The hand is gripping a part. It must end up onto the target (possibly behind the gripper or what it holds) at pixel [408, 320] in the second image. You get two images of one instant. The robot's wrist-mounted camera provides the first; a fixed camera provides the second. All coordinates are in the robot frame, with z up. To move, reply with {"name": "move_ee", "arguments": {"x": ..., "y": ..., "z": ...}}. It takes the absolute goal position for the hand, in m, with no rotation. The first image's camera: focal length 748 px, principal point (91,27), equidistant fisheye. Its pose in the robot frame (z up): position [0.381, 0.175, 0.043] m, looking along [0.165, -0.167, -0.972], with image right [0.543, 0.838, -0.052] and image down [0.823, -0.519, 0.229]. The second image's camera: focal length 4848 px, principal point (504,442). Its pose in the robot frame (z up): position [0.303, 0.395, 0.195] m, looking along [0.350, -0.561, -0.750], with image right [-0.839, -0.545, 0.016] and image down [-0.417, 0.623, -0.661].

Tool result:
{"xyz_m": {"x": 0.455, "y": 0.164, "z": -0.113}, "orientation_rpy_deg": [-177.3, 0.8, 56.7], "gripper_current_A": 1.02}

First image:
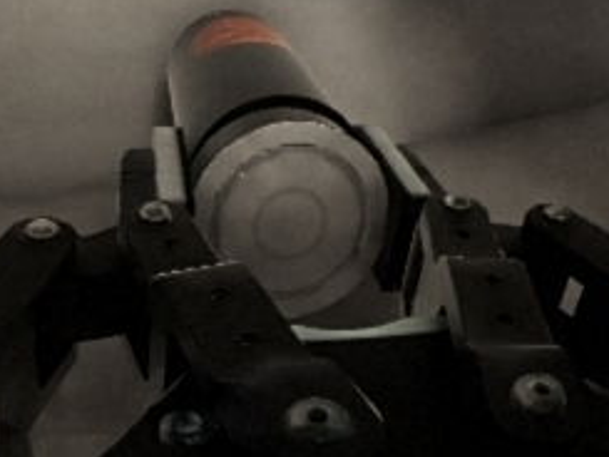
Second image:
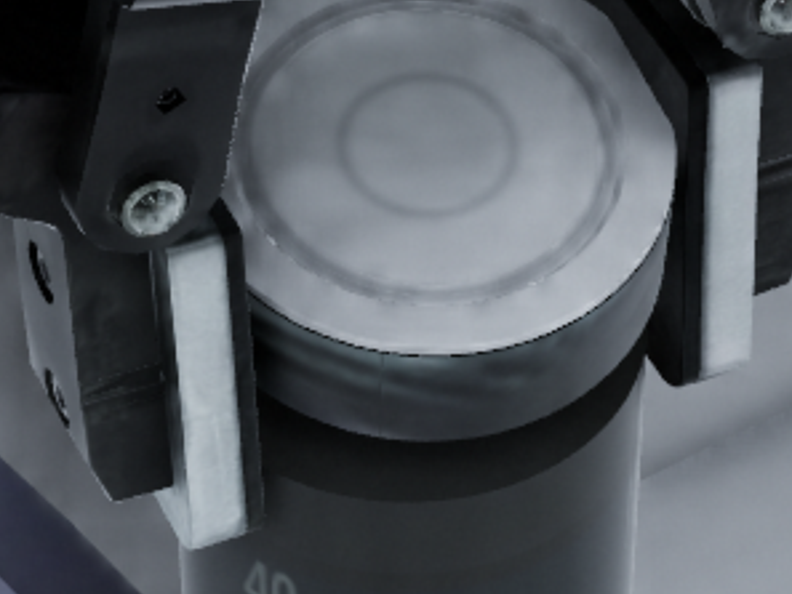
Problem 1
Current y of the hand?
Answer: 0.164 m
